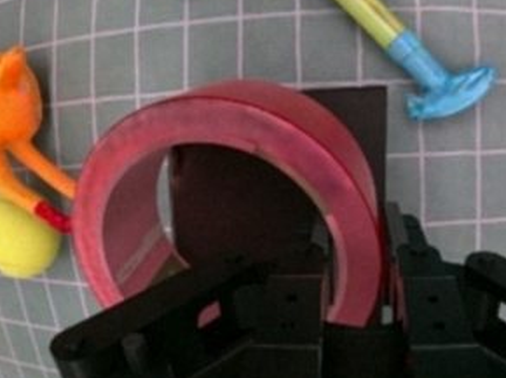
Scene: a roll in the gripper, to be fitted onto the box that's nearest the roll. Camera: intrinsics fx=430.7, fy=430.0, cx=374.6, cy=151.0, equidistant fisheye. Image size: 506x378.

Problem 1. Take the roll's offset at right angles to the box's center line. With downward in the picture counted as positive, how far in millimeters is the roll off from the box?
-8.7 mm

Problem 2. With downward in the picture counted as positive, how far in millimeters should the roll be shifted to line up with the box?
+8.7 mm

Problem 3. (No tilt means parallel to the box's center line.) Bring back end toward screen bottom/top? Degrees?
Toward screen top, 10°

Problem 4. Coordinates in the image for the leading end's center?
x=246, y=210

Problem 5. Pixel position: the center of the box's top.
x=272, y=222

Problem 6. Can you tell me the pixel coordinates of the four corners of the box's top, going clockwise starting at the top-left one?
x=164, y=91, x=388, y=89, x=383, y=338, x=183, y=329

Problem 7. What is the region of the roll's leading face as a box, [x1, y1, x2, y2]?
[131, 78, 376, 315]

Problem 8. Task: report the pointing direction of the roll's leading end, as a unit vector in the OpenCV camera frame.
[-0.06, -0.28, 0.96]

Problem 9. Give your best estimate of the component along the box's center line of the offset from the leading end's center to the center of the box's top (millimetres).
13.3

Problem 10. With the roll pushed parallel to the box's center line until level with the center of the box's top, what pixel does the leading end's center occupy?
x=253, y=203
